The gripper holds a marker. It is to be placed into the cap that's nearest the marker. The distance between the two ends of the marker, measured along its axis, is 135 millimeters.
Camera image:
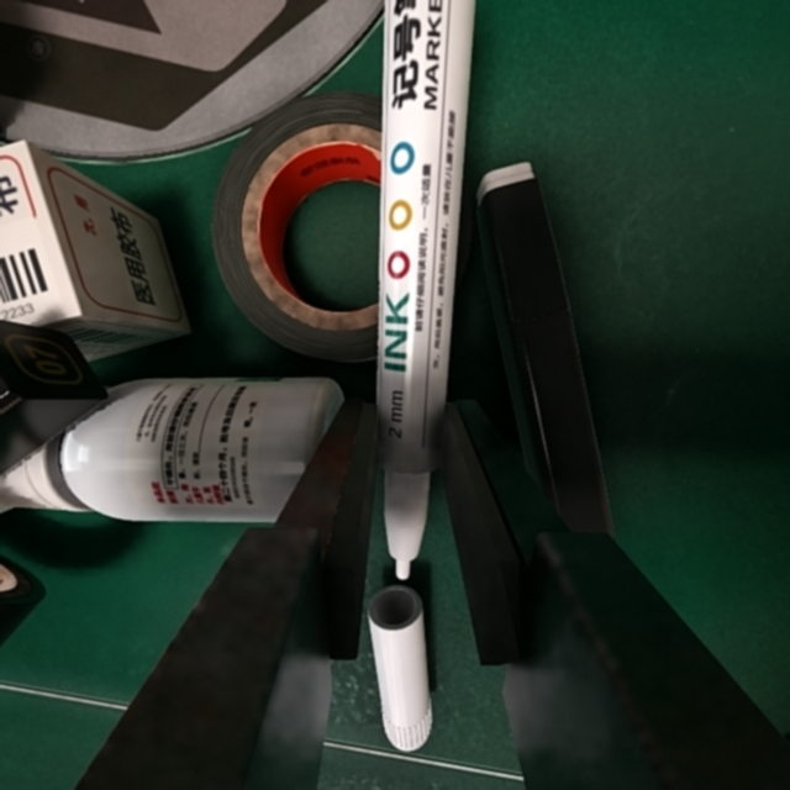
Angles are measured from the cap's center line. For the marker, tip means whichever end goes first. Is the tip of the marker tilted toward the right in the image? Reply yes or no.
no
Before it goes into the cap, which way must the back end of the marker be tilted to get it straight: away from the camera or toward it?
The back end must be tilted 2° away from the camera.
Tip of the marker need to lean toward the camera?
Yes
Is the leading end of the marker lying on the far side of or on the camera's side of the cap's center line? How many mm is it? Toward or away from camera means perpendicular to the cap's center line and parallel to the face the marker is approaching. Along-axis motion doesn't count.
Camera's side, 4 mm
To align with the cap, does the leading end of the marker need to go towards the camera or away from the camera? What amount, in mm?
Away, 4 mm
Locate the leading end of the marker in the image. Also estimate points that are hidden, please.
[402, 577]
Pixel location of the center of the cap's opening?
[395, 605]
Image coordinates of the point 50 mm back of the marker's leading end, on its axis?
[411, 383]
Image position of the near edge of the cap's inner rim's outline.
[396, 624]
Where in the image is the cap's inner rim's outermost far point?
[393, 589]
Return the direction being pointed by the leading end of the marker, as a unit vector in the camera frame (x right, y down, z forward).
[-0.03, 0.97, 0.25]
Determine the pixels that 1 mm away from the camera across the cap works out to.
3.1
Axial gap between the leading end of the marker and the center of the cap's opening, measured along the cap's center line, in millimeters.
12 mm
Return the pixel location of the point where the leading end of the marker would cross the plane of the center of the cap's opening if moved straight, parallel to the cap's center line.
[406, 617]
